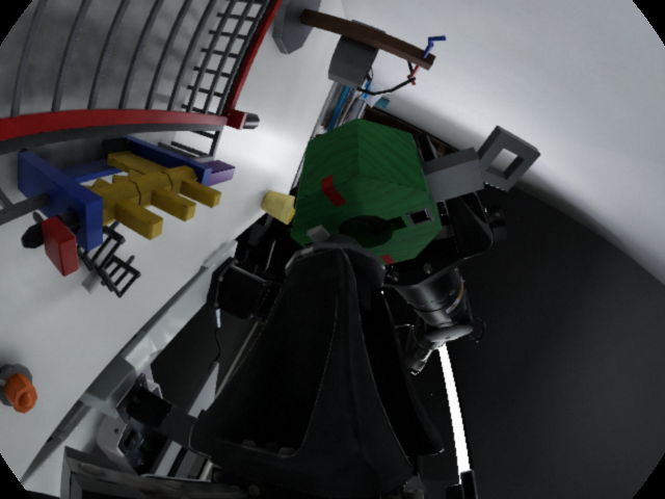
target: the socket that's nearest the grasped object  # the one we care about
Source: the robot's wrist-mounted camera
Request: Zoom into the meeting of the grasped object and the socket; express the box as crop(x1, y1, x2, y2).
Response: crop(240, 100, 480, 340)
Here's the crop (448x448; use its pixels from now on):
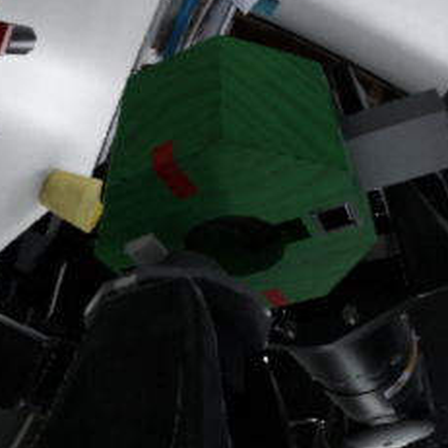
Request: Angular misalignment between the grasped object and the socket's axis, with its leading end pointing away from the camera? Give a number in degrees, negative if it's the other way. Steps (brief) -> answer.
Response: If it were straight, the grasped object would be seen about 58° from end-on
It's seen about 51° from end-on
Its back end leans 58 - 51 = 7° closer to the camera, so its leading end points farther from the camera
So: 7
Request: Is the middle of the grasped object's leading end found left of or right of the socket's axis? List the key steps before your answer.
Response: Leading end at (180, 279), socket at (235, 248)
Gap along the axis ≈ 8.2 mm
Pushed straight in, it lands at (181, 251)
Its miss has a component of 53.9 px left
Scale that way ≈ 4.08 px/mm
Offset = 53.9 / 4.08 = 13.2 mm
So: left
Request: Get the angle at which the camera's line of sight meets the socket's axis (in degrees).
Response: 55
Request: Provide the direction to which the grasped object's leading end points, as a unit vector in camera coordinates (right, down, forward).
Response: [0.04, -0.77, 0.63]
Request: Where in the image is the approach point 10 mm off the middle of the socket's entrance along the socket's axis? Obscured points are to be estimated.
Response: (236, 283)
